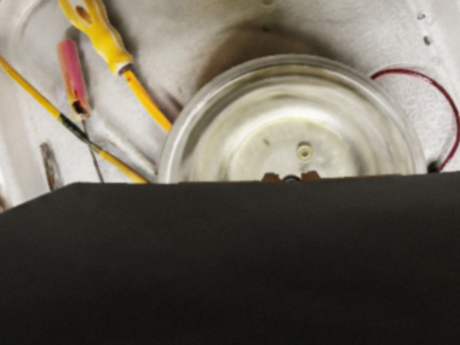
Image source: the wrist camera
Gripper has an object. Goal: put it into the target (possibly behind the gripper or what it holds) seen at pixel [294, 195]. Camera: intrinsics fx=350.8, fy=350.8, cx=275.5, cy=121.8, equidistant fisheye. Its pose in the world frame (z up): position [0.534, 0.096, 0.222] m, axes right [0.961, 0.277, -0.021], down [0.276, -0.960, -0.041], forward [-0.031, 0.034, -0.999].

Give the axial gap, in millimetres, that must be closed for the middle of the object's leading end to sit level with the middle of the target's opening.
Unclear when looking along the axis: roughly 7 to 25 mm. A look from the side would settle it.
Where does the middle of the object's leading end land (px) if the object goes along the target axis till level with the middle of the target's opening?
(290, 181)
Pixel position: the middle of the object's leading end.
(291, 184)
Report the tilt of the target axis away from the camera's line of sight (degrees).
10°
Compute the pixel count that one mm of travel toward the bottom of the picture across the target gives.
2.0
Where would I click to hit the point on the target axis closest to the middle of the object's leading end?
(294, 198)
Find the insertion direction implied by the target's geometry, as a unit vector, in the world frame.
[0.00, 0.00, -1.00]
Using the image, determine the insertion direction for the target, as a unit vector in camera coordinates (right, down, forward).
[0.02, 0.04, 1.00]
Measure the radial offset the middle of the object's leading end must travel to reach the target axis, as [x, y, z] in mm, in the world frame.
[3.4, -6.1, 0.0]
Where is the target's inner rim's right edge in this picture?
(419, 191)
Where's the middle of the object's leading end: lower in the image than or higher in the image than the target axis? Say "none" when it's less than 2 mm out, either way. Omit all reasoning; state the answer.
higher
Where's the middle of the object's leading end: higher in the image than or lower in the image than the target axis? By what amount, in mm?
higher, 7 mm
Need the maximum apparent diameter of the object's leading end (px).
22 px
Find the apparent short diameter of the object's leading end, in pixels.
21 px
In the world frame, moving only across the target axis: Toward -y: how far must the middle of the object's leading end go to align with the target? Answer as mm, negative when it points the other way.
6
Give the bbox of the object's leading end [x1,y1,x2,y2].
[280, 173, 302, 194]
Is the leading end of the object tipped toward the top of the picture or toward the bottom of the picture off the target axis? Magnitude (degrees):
Hard to tell from this view: probably between 62° up and 18° down. A closer look or another angle would help.
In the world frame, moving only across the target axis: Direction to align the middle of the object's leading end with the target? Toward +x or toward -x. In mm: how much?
+x, 3 mm
